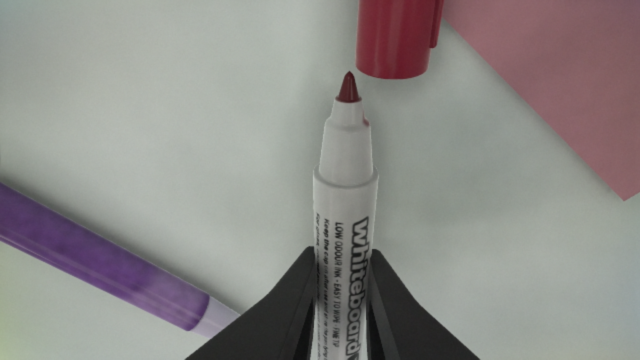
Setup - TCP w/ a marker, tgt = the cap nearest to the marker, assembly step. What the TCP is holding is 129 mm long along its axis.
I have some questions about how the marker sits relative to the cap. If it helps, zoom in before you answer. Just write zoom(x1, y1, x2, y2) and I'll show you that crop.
zoom(220, 0, 460, 240)
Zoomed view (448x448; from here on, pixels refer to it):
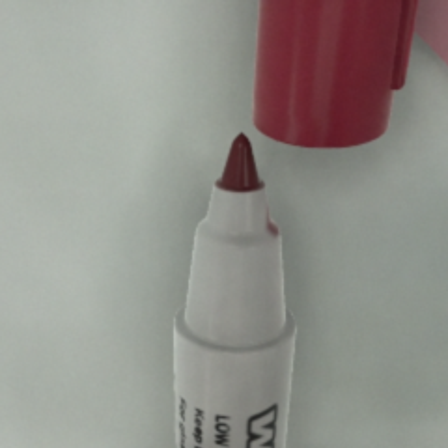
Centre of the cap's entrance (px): [319, 122]
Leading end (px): [241, 131]
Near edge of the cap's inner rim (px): [320, 146]
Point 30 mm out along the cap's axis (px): [298, 329]
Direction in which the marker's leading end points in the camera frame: [0.00, -0.85, -0.53]

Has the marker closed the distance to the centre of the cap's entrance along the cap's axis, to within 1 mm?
Yes
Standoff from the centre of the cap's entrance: 1 mm
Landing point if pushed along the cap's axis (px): [241, 126]

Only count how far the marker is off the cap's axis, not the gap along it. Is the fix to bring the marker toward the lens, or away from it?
Away from the lens, 2 mm.

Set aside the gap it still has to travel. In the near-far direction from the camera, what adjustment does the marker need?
Move it farther from the camera.

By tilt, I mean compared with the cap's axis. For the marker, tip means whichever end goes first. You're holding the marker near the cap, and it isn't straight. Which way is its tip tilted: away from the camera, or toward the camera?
away

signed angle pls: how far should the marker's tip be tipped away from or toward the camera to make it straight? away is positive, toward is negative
-6°

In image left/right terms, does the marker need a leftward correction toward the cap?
No

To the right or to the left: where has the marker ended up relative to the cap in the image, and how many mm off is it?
To the left, 9 mm
